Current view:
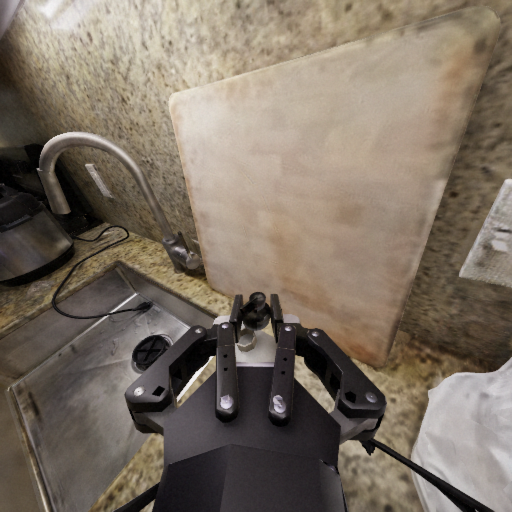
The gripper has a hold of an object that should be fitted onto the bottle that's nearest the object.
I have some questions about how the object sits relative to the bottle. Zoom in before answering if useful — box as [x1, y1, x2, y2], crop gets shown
[210, 270, 310, 370]
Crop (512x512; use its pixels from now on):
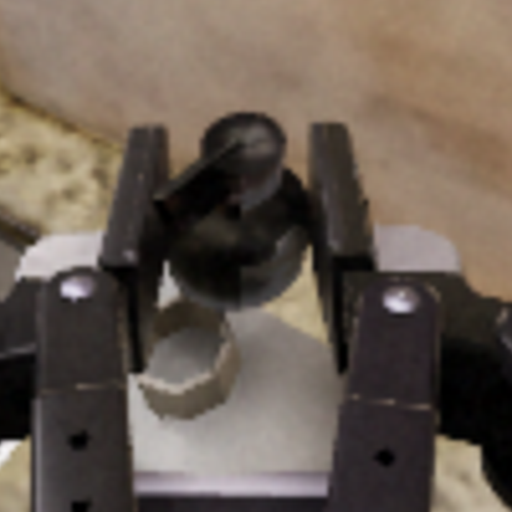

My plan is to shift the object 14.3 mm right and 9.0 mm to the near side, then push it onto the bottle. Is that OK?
Not yet. That move goes the wrong way. Tilt the object's upper end 10.9° left and 3.6° to the far side, pivoting on its leading end. Shift the object 14.3 mm left and 9.0 mm to the near side. Then slide it straight on.

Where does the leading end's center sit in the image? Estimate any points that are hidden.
(236,254)

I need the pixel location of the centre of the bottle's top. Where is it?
(179,340)

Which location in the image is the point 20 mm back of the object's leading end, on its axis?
(241,182)

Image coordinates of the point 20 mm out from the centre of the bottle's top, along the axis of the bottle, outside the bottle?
(155,272)

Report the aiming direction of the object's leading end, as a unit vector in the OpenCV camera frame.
[-0.03, 0.79, 0.61]

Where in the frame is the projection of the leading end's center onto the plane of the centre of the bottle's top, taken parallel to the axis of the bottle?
(242,273)

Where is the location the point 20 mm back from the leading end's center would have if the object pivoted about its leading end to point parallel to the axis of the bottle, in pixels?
(217,182)
